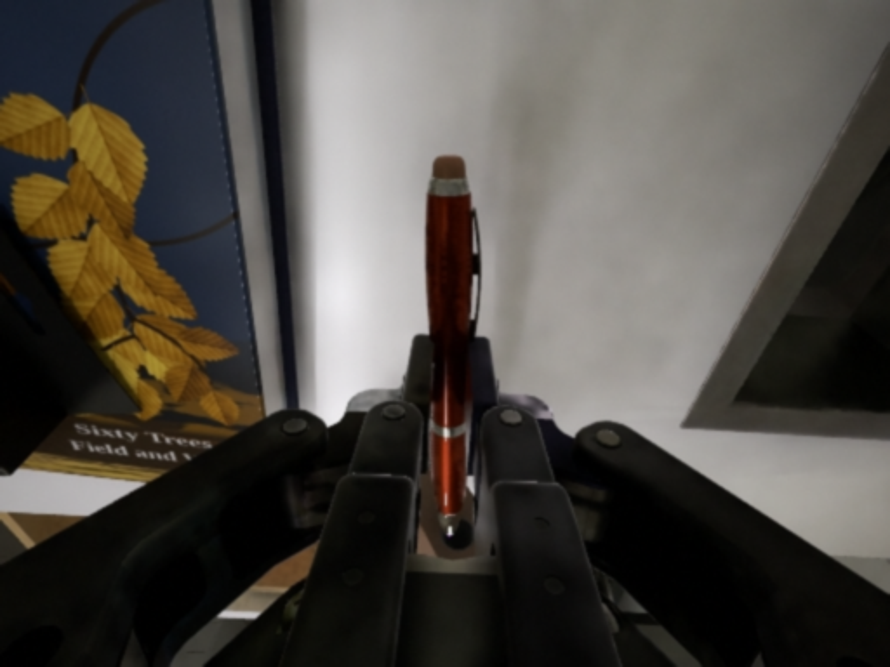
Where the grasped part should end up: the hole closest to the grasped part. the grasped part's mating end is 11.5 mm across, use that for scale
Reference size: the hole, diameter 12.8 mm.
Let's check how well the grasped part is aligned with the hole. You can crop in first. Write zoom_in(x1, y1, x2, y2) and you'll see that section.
zoom_in(350, 430, 530, 610)
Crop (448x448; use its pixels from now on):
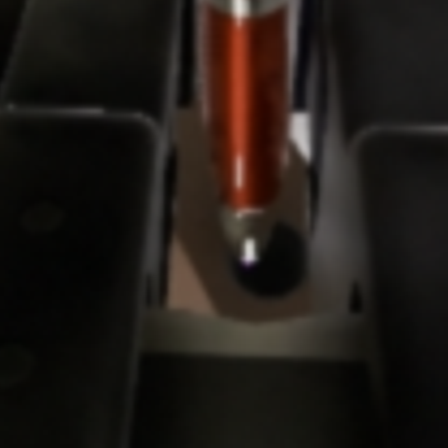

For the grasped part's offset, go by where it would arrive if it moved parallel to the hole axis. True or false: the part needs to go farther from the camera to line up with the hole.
True

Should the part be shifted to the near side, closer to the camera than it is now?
No

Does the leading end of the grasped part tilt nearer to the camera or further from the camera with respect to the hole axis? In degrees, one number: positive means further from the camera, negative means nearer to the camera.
-6.6

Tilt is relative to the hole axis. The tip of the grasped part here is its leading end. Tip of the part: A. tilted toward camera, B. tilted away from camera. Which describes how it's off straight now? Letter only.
A

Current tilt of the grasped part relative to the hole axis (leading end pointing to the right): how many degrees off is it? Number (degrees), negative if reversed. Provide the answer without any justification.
+1.2
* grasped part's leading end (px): [248, 252]
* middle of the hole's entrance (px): [269, 257]
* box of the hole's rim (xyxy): [229, 220, 308, 297]
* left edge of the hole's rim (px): [229, 256]
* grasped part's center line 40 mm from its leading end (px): [245, 60]
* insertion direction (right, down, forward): [0.00, 0.81, 0.59]
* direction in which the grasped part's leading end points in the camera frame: [0.01, 0.87, 0.49]
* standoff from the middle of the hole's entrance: 0.5 cm
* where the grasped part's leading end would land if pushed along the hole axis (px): [248, 269]
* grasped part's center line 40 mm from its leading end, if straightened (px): [251, 87]
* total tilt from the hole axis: 6.7°
